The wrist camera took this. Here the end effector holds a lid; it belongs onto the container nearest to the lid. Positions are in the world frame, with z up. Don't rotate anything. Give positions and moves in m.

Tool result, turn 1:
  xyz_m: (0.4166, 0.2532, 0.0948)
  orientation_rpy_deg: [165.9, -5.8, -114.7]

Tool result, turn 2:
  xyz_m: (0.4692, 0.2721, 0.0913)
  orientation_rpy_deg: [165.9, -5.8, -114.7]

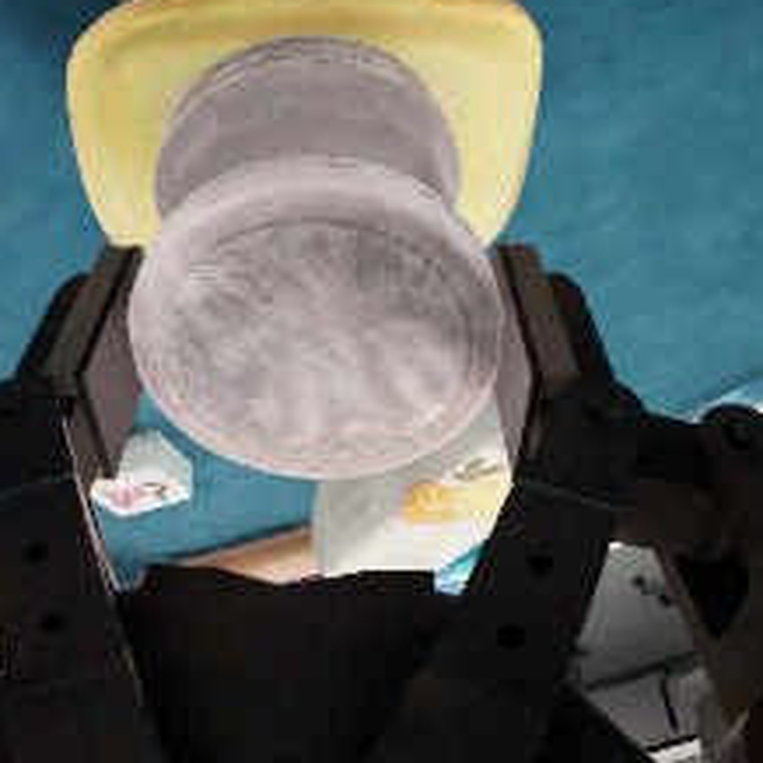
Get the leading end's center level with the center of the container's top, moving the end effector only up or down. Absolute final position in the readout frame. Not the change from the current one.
(0.4692, 0.2721, 0.0669)
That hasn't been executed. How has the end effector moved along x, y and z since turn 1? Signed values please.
(0.0526, 0.0189, -0.0035)
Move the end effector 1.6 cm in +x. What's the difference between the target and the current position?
(0.0160, 0.0000, 0.0000)
